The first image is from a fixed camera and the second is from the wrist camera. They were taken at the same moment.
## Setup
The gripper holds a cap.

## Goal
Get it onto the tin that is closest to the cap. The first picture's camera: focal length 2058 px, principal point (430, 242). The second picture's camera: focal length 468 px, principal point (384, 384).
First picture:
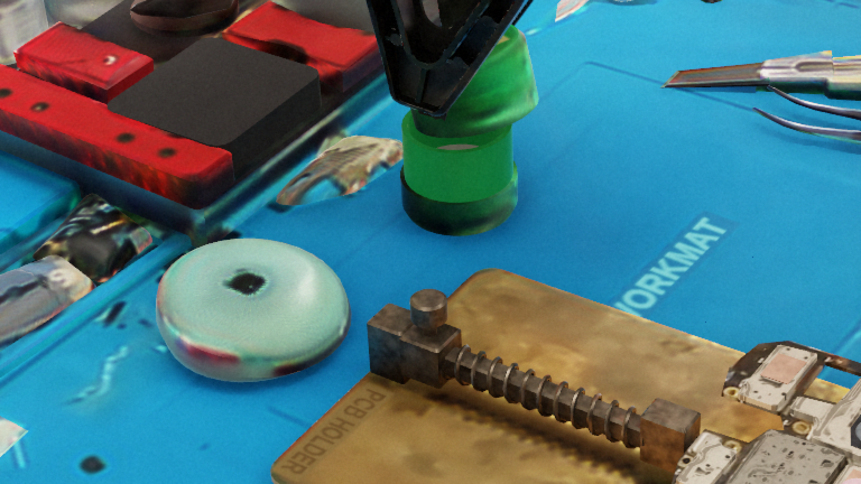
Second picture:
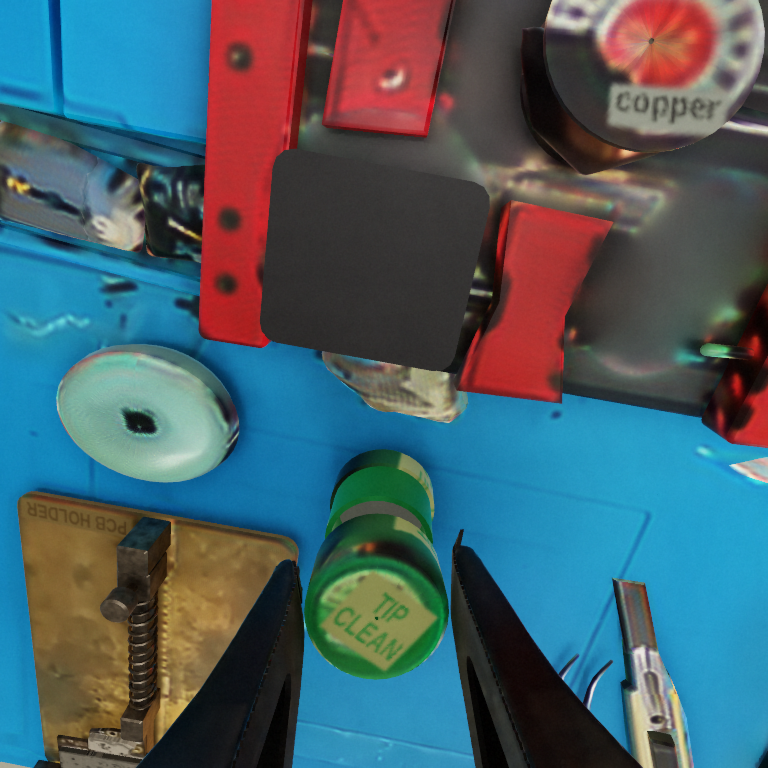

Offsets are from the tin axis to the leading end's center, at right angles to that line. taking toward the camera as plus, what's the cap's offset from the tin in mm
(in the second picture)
-5.2 mm
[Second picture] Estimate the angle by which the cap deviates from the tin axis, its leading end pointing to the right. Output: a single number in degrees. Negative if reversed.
-3
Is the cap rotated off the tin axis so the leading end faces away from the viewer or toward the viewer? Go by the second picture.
away
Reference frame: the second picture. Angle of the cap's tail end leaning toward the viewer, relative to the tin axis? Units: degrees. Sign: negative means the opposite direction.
+13
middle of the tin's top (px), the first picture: (456, 123)
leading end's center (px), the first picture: (476, 110)
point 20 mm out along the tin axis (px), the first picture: (453, 49)
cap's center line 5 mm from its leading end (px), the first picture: (471, 90)
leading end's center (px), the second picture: (376, 574)
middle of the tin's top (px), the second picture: (378, 542)
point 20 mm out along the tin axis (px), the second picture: (372, 607)
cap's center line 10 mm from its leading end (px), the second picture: (376, 598)
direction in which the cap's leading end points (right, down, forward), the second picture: [-0.02, -0.11, 0.99]
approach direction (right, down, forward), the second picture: [0.05, -0.33, 0.94]
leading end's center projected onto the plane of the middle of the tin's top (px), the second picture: (378, 560)
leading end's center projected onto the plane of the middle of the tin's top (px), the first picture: (477, 127)
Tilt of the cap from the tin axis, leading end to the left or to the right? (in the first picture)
right
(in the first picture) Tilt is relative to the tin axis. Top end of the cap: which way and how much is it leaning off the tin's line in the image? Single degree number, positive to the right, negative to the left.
-10°
